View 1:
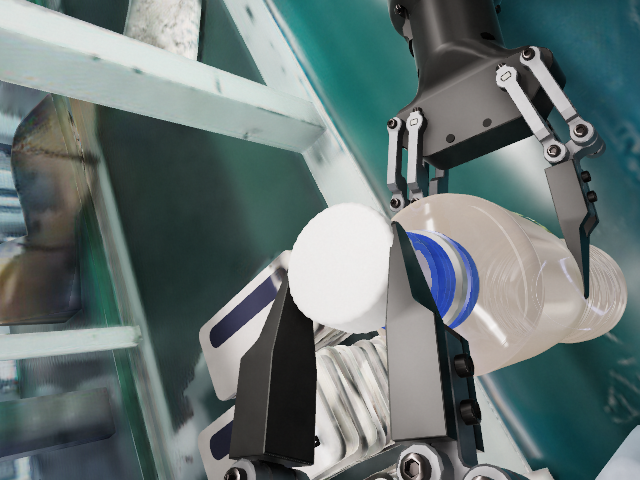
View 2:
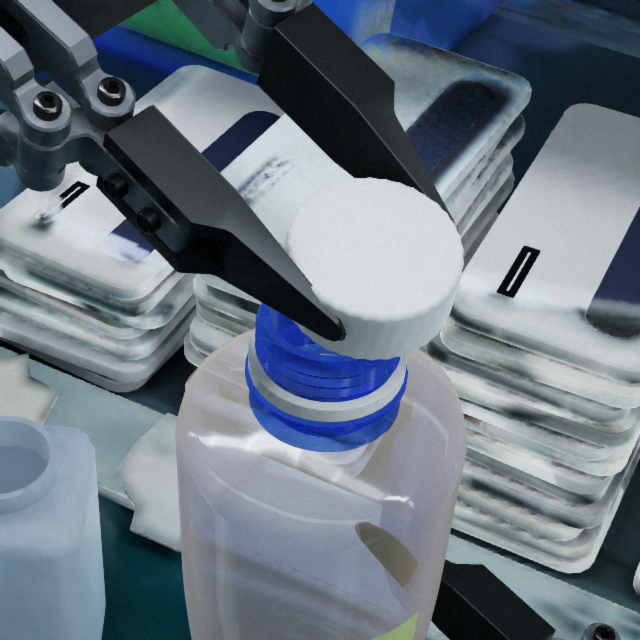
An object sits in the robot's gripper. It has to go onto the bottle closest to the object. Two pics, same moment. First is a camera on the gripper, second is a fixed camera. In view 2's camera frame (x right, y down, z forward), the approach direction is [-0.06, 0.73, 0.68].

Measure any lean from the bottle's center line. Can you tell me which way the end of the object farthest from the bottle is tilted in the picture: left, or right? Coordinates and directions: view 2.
Right
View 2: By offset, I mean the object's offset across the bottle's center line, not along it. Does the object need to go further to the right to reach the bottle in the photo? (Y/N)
N
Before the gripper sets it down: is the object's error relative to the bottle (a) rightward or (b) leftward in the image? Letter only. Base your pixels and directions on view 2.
a
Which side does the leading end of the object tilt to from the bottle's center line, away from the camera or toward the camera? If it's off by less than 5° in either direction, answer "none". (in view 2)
away
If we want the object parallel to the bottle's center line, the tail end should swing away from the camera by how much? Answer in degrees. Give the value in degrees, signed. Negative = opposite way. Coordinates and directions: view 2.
13
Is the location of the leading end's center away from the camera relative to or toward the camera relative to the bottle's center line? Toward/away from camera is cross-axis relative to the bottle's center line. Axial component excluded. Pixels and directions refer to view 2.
away
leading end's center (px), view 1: (363, 274)
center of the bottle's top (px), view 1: (392, 281)
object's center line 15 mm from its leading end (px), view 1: (336, 260)
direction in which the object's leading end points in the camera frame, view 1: [0.58, 0.31, 0.76]
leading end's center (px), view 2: (366, 287)
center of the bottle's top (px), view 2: (330, 312)
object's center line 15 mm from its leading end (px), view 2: (376, 244)
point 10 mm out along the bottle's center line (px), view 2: (333, 276)
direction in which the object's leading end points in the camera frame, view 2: [-0.11, 0.56, 0.82]
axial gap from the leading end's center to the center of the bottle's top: 5.9 mm
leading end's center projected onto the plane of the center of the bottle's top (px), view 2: (364, 308)
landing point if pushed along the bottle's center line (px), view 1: (373, 274)
